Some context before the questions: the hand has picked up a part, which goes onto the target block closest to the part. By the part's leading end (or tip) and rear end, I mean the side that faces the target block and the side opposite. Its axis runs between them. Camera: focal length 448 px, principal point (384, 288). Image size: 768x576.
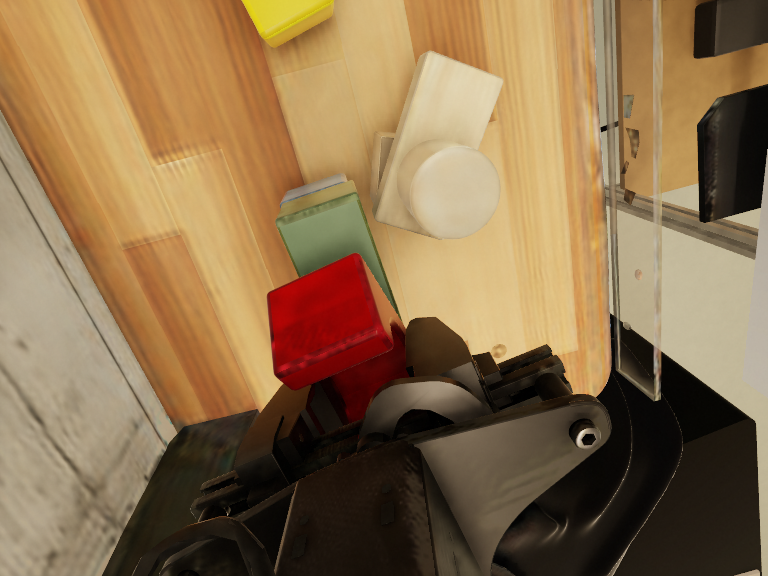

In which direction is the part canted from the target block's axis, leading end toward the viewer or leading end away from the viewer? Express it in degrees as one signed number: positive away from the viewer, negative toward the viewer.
-24.7
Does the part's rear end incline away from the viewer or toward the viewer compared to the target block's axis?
away
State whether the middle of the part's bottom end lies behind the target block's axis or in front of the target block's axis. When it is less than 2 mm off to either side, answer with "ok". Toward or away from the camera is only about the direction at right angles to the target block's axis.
behind
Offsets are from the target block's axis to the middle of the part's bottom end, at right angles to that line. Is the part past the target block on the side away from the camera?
Yes
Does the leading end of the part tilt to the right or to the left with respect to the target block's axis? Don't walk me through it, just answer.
left
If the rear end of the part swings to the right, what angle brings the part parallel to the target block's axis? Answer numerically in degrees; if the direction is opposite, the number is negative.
-6.7
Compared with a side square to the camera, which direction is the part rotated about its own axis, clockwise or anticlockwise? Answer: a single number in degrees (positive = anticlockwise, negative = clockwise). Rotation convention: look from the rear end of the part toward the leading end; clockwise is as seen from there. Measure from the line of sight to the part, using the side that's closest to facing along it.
+15.3
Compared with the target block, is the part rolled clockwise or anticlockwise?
anticlockwise
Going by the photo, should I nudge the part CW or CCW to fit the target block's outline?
Nudge it 7.1° CW.
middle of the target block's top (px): (346, 285)
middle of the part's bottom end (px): (352, 324)
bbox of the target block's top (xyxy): [272, 192, 409, 365]
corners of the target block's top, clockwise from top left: (272, 222), (357, 192), (409, 340), (336, 365)
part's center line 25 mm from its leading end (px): (368, 389)
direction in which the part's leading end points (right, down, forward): [-0.24, -0.71, 0.66]
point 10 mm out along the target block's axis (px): (347, 296)
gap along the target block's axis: 17 mm
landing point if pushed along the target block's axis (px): (350, 302)
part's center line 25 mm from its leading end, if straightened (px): (356, 364)
